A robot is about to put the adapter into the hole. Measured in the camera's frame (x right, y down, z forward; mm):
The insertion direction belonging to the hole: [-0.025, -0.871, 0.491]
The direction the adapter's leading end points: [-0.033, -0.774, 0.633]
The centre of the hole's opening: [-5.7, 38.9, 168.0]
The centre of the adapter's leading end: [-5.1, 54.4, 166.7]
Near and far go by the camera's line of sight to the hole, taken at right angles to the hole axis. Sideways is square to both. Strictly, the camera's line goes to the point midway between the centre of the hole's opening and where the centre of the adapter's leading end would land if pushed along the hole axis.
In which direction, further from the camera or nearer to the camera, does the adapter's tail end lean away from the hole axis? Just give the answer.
nearer
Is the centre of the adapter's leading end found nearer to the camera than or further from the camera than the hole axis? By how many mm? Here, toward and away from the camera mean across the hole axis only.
further, 6.5 mm
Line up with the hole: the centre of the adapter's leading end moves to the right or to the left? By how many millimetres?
left, 0.4 mm
